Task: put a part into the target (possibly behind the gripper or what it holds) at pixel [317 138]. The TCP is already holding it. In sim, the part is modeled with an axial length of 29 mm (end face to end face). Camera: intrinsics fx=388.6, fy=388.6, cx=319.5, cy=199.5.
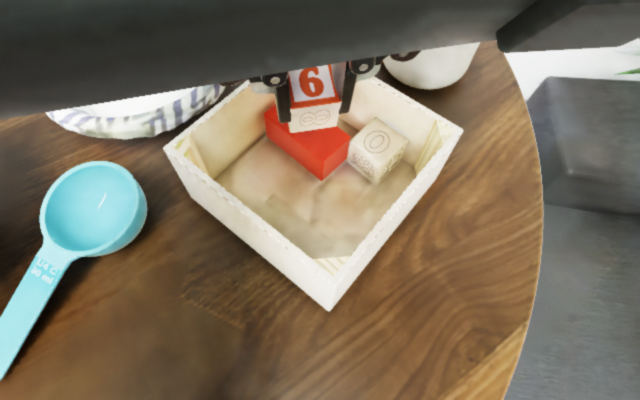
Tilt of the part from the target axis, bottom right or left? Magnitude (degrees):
left, 2 degrees

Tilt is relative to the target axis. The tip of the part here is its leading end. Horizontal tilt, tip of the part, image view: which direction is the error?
Left

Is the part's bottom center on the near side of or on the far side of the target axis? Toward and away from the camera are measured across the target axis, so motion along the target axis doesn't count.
far side

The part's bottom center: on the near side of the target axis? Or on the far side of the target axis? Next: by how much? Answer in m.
far side, 0.0152 m

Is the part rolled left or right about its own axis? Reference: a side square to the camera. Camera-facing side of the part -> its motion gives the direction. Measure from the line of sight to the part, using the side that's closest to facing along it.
right

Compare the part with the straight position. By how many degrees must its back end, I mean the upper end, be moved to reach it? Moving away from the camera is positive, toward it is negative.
+10°

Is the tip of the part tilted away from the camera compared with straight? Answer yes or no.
yes
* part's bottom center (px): [309, 109]
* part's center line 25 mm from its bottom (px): [310, 85]
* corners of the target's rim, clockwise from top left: [172, 147], [305, 39], [454, 130], [333, 276]
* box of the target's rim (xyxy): [172, 39, 454, 276]
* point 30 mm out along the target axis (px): [317, 105]
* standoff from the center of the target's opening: 0.0092 m
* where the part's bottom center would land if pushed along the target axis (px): [309, 119]
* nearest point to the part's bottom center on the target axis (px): [317, 129]
